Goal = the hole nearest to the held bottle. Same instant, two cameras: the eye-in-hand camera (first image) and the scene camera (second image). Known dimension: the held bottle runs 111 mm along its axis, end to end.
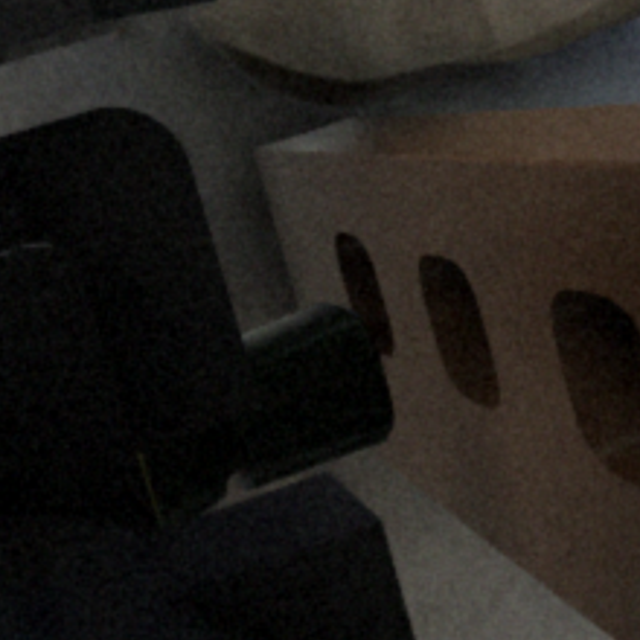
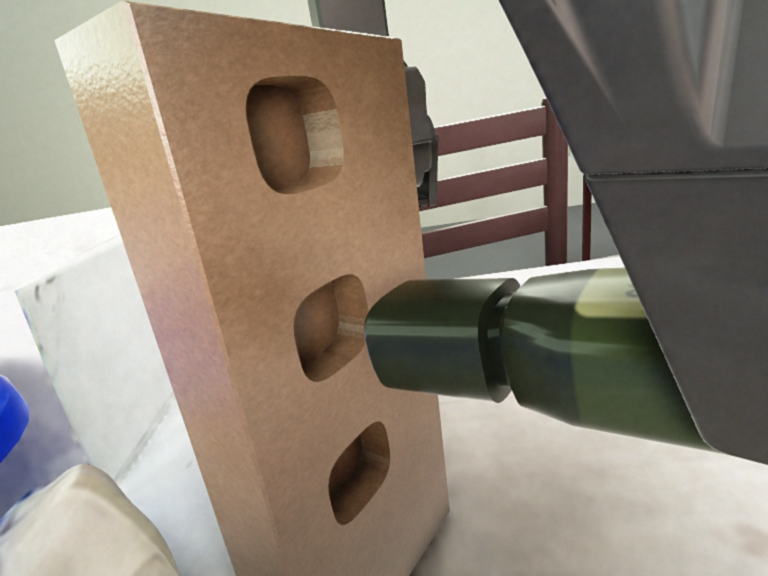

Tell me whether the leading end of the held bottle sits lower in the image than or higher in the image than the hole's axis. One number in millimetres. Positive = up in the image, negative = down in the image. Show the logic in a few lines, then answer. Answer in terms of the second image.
Leading end at (396, 331), hole at (335, 326)
Gap along the axis ≈ 17.8 mm
Pushed straight in, it lands at (334, 320)
Its miss has a component of 6.2 px up in the image
Scale that way ≈ 4.21 px/mm
Offset = 6.2 / 4.21 = 1.5 mm
So: 1.5
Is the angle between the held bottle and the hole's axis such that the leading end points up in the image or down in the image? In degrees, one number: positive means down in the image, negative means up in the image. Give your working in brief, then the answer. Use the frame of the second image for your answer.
Leading end at (396, 331)
30 mm back along its center line: (535, 340)
If it were straight, that would be at (538, 357)
The difference has a component of 16.3 px up in the image
At about 5.77 px/mm, that's 16.3 / 5.77 = 2.8 mm
Its rear end leans asin(2.8 / 30) = 5° that way, so its leading end points down in the image
So: 5
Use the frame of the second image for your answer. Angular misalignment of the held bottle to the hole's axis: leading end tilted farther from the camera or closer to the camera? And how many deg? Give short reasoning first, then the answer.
If it were straight, the held bottle would be seen about 57° from end-on
It's seen about 53° from end-on
Its rear end leans 57 - 53 = 4° closer to the camera, so its leading end points farther from the camera
So: farther, 4°
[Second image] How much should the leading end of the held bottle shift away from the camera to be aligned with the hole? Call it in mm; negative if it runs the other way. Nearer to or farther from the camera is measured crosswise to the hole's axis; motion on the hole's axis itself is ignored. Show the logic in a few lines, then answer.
The second image: leading end at (396, 331), hole at (335, 326)
The first image: leading end at (360, 368), hole at (457, 330)
Let g be the gap along the axis, d the offset away from the second image's camera, and s the offset downward in the second image
s ≈ -1.5 mm
In the second image it looks 12.9 mm out along the axis: 0.76 g + 0.65 d + 0.01 s = 12.9
In the first image it looks 0.4 mm across the axis (down is positive): 0.66 d - 0.75 s = 0.4
Solving: g = 17.9 mm, d = -1.1 mm
So: 1.1
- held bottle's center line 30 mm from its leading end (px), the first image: (187, 434)
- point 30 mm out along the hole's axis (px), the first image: (286, 392)
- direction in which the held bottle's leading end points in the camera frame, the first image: [0.91, -0.31, 0.26]
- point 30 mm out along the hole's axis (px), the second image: (448, 348)
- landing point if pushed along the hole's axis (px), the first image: (462, 331)
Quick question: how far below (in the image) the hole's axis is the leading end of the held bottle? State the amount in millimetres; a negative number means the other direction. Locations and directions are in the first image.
0.4
